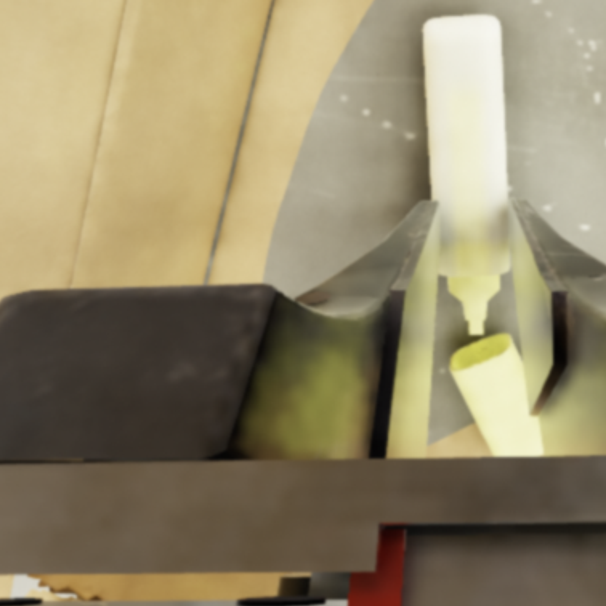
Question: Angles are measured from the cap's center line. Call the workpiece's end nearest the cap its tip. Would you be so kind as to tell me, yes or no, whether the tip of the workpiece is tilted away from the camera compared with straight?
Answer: Yes
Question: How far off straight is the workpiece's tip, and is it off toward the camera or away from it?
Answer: 4.5°, away from the camera
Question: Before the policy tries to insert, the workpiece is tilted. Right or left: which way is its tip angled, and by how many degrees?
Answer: Left, 20.9 degrees
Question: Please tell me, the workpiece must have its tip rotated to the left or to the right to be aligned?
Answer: To the right.
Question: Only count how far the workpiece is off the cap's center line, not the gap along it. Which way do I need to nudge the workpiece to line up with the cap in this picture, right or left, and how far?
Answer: Left, 1.5 mm
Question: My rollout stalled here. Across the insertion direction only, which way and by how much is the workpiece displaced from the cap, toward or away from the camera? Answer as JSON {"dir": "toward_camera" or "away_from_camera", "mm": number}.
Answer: {"dir": "toward_camera", "mm": 10.8}
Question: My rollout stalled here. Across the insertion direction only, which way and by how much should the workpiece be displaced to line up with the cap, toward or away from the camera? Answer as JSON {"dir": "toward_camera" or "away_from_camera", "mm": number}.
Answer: {"dir": "away_from_camera", "mm": 10.8}
